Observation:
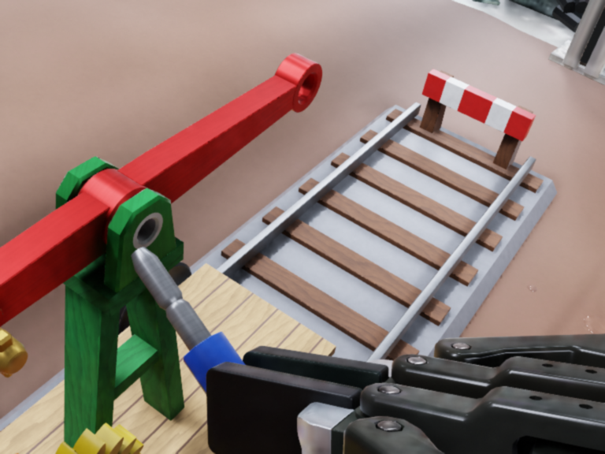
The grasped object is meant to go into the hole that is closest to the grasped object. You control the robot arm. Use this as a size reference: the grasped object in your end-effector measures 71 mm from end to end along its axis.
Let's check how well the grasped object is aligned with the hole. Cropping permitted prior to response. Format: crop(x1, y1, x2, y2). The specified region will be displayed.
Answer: crop(50, 210, 240, 400)
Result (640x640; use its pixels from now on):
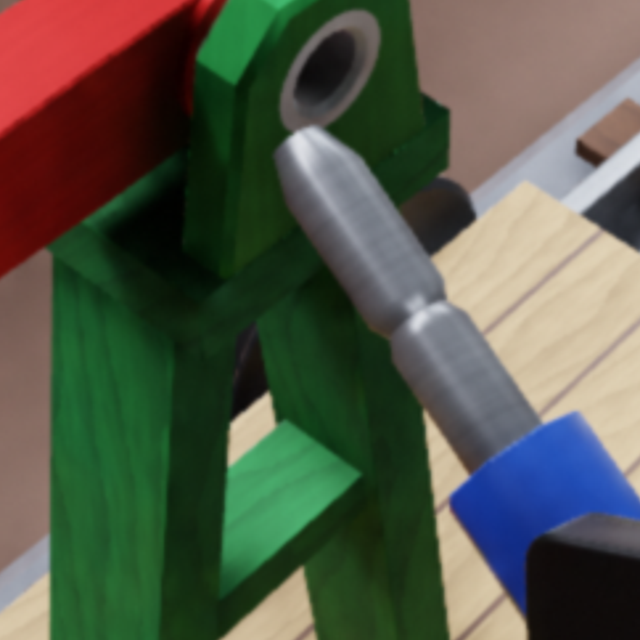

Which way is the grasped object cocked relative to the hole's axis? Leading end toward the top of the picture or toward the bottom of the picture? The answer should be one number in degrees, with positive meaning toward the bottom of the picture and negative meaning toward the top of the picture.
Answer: -21

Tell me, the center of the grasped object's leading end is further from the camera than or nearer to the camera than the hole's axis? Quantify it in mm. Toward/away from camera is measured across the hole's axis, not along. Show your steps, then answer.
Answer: Leading end at (297, 142), hole at (329, 71)
Gap along the axis ≈ 4.6 mm
Pushed straight in, it lands at (256, 115)
Its miss has a component of 35.5 px nearer to the camera
Scale that way ≈ 6.15 px/mm
Offset = 35.5 / 6.15 = 5.8 mm
Answer: 5.8 mm nearer

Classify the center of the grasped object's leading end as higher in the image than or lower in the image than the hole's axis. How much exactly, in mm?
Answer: 6.3 mm lower

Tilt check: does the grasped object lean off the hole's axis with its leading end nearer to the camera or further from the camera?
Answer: nearer

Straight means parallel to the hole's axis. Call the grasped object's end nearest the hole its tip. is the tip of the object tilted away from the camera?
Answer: no

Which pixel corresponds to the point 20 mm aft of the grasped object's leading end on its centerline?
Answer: (432, 340)

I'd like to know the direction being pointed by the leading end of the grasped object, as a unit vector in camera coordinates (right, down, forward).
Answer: [-0.59, -0.78, 0.21]
